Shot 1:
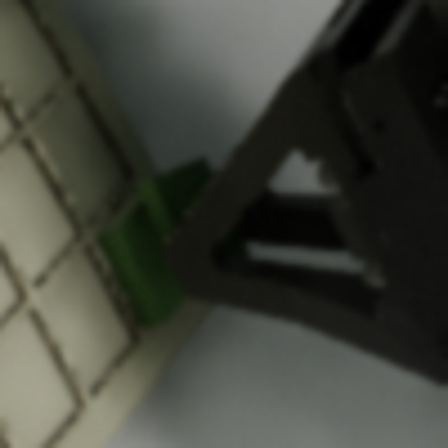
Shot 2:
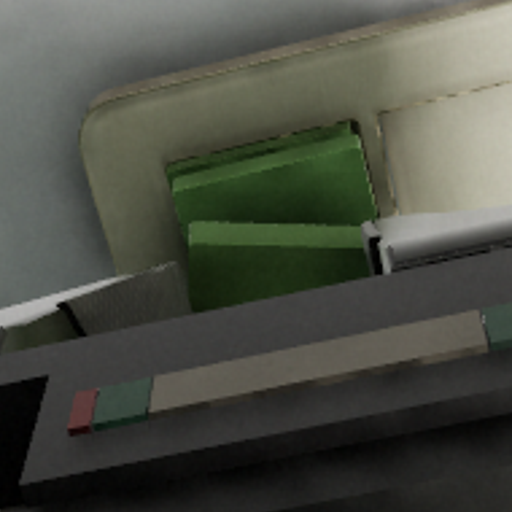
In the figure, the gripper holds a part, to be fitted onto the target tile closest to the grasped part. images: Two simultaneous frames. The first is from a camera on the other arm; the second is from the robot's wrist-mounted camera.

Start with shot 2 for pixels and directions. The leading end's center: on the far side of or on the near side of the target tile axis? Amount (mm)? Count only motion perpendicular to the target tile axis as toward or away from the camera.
3 mm to the far side
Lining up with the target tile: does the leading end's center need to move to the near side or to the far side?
Near side
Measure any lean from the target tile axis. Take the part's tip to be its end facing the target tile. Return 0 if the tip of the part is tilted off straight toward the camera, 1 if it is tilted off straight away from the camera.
0
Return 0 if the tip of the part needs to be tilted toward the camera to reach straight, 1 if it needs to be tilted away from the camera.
1
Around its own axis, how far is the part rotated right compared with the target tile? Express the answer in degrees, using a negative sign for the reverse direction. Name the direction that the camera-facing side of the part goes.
16.6
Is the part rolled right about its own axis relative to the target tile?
Yes
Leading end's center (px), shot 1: (188,225)
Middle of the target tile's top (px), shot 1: (164,249)
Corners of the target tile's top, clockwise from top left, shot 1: (159,177), (208,268), (167,323), (116,229)
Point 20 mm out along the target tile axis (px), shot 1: (222,228)
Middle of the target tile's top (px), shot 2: (288,255)
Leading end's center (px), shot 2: (286,309)
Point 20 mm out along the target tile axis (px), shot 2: (292,321)
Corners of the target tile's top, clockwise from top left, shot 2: (169,191), (361,144), (402,318), (220,360)
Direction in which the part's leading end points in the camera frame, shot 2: [-0.01, -0.54, 0.84]
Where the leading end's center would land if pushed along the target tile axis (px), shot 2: (285,277)
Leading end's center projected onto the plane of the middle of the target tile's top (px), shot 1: (160,235)
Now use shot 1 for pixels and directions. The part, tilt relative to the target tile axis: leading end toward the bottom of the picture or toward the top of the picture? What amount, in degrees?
7.8° down
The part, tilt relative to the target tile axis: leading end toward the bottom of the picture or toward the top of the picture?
Down
